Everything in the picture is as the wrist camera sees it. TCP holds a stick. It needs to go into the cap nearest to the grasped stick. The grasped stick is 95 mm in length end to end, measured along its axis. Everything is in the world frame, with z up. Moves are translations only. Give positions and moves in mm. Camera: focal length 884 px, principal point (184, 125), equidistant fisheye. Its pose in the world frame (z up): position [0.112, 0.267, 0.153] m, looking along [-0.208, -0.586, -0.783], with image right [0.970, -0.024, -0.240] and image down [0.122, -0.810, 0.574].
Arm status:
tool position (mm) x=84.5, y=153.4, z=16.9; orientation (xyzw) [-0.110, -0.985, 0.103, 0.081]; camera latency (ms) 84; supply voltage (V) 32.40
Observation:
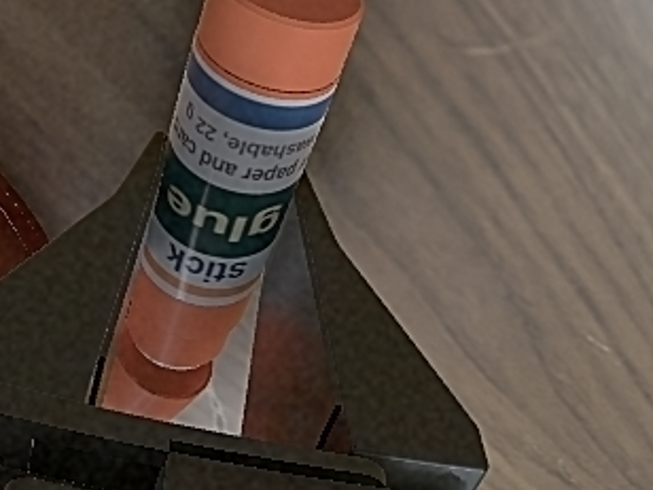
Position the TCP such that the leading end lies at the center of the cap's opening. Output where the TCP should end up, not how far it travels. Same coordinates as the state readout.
x=82.5, y=149.1, z=18.7
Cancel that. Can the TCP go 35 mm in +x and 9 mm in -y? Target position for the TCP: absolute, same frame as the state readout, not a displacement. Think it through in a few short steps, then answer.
Now at x=84.5, y=153.4, z=16.9
Move by x=35.0, y=-9.0, z=0.0
x: 84.5 + 35.0 = 119.5
y: 153.4 - 9.0 = 144.4
z: 16.9 + 0.0 = 16.9
Final answer: x=119.5, y=144.4, z=16.9
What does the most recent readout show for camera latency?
84 ms
